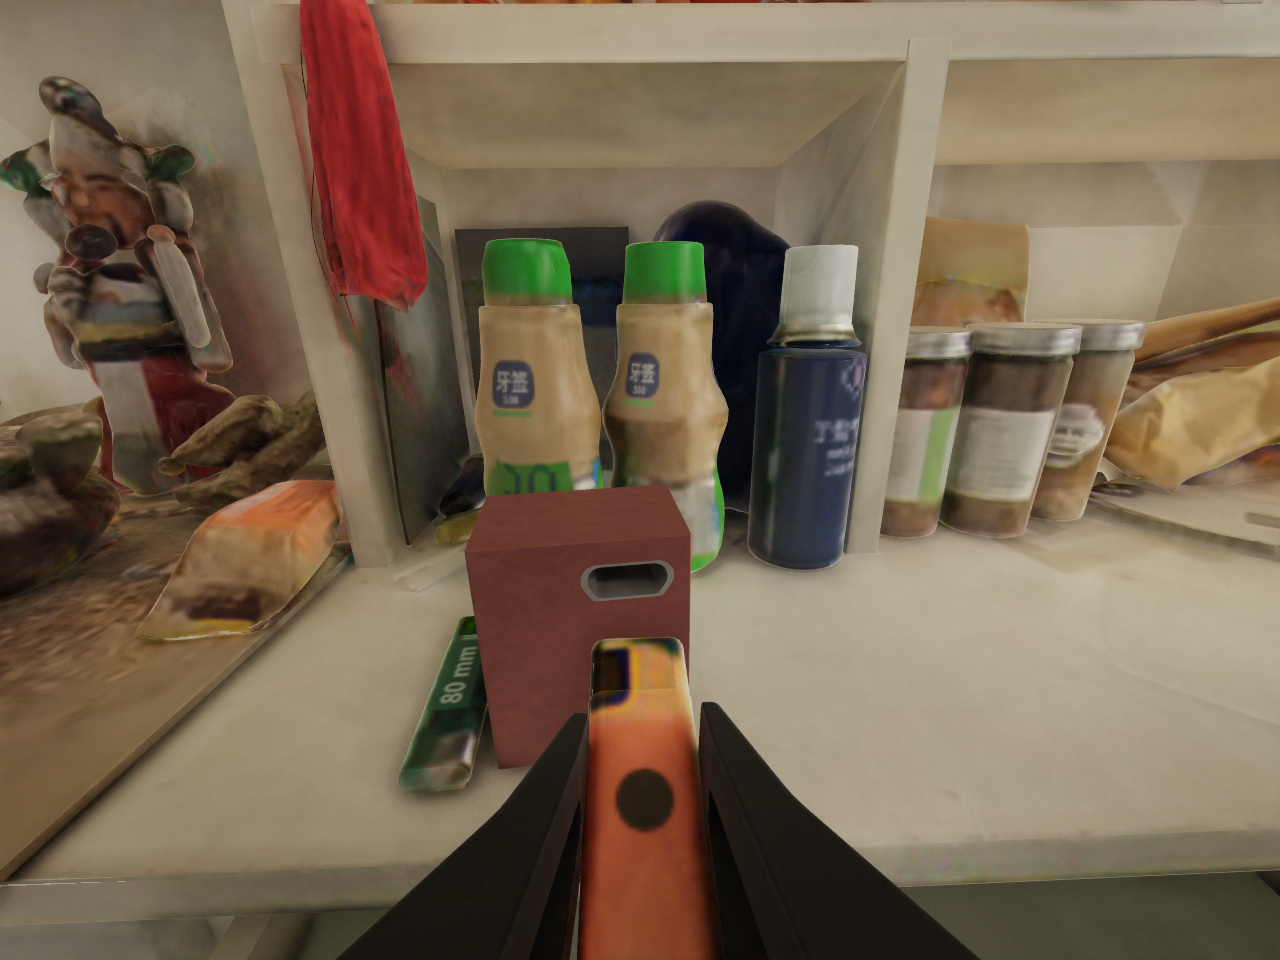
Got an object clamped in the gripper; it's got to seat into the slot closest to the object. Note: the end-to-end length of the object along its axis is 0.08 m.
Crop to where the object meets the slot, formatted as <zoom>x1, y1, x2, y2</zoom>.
<zoom>380, 370, 970, 960</zoom>
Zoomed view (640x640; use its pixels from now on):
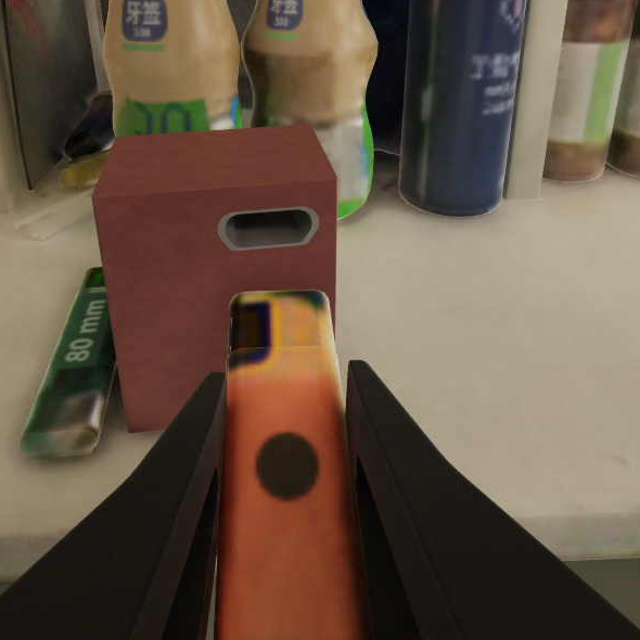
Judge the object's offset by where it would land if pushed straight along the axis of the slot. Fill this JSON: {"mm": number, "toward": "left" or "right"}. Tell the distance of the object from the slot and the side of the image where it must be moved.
{"mm": 1, "toward": "right"}
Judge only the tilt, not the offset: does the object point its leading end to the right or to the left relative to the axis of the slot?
Right
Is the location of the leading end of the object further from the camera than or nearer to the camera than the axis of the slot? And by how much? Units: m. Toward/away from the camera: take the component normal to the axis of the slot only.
Further, 0.004 m
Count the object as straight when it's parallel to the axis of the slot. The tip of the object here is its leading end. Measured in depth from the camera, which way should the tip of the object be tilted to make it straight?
Away from the camera
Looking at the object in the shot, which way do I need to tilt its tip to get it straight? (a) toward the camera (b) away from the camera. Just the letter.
b
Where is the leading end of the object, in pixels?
(279, 301)
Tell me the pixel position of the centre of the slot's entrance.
(268, 228)
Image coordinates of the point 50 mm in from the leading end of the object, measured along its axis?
(291, 574)
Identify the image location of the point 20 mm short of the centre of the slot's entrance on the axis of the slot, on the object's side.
(277, 273)
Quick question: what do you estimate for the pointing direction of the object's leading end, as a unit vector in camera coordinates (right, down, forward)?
[-0.04, -0.56, 0.83]
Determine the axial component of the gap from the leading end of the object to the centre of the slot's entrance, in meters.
0.026 m
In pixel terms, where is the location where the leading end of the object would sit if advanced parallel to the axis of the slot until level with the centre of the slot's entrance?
(267, 240)
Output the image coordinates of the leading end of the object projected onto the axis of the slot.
(280, 288)
